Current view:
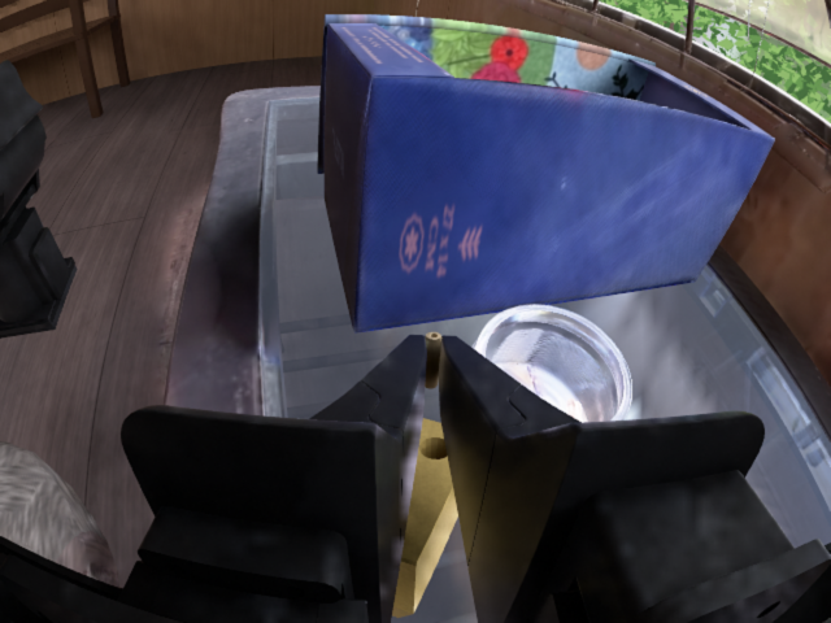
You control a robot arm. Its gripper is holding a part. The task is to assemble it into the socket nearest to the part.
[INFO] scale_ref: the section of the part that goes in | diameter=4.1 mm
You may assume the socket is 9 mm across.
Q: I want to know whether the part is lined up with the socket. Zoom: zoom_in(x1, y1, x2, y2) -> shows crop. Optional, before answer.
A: zoom_in(320, 290, 520, 490)
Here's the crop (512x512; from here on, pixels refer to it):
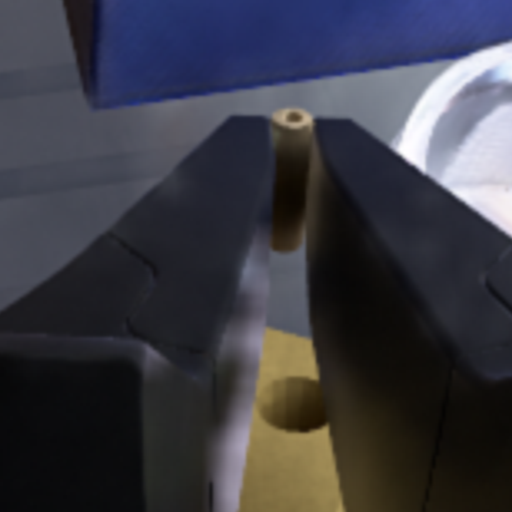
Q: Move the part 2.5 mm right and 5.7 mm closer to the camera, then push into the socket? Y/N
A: Yes. It's already straight, so go ahead.
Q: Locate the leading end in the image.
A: x=283, y=242
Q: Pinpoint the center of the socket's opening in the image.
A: x=297, y=403
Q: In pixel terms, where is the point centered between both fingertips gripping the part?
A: x=279, y=165
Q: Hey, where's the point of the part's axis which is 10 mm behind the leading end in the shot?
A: x=289, y=164
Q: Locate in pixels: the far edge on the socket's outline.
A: x=298, y=376
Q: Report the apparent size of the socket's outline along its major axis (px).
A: 82
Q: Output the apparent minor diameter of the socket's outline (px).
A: 56
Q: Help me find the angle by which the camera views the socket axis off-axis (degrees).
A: 45
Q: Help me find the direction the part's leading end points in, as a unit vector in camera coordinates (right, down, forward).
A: [-0.04, 0.89, 0.46]
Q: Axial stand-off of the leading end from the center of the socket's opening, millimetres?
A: 18.2 mm
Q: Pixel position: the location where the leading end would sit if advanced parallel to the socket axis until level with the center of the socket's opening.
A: x=276, y=368
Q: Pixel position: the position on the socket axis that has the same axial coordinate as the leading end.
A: x=306, y=277
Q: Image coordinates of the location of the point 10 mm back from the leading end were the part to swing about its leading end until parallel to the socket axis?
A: x=287, y=163
